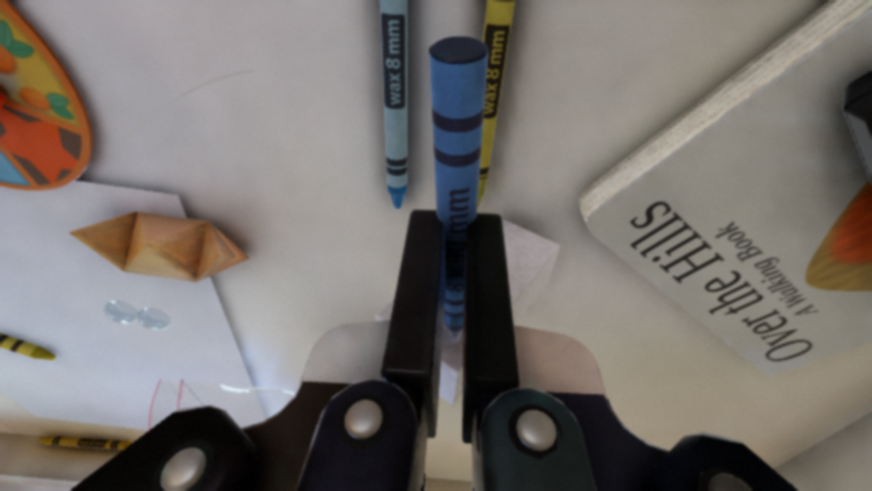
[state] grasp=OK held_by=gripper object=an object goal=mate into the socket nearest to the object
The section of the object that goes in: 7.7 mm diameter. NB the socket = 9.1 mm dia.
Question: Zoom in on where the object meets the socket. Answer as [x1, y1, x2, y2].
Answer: [380, 260, 520, 400]
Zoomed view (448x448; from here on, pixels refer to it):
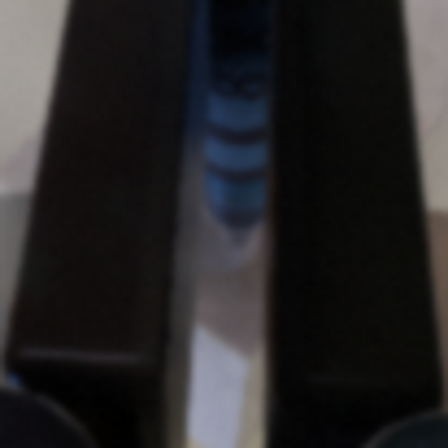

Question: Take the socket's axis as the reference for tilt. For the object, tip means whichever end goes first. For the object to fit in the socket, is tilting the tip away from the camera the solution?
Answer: No

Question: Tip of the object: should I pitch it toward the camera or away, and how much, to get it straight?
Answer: Toward, 10.5°

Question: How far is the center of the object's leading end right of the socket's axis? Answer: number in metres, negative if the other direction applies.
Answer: +0.002

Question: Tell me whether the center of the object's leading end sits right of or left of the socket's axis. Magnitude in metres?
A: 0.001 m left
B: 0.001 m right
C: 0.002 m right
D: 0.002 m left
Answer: C

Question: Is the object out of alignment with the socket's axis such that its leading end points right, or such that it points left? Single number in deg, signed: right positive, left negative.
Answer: +2.9

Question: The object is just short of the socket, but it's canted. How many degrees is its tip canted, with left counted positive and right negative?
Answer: -2.9°
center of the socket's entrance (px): [215, 232]
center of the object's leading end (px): [238, 236]
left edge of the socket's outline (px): [169, 226]
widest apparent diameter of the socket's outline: 93 px
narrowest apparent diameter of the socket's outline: 78 px
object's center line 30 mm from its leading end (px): [240, 64]
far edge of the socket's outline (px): [219, 194]
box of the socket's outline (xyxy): [168, 194, 261, 272]
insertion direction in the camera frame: [-0.04, 0.75, 0.66]
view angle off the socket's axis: 36.0°

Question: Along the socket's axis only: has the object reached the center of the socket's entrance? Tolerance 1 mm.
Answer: yes
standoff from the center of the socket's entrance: 0.000 m
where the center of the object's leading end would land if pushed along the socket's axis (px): [238, 237]
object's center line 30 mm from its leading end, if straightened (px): [266, 12]
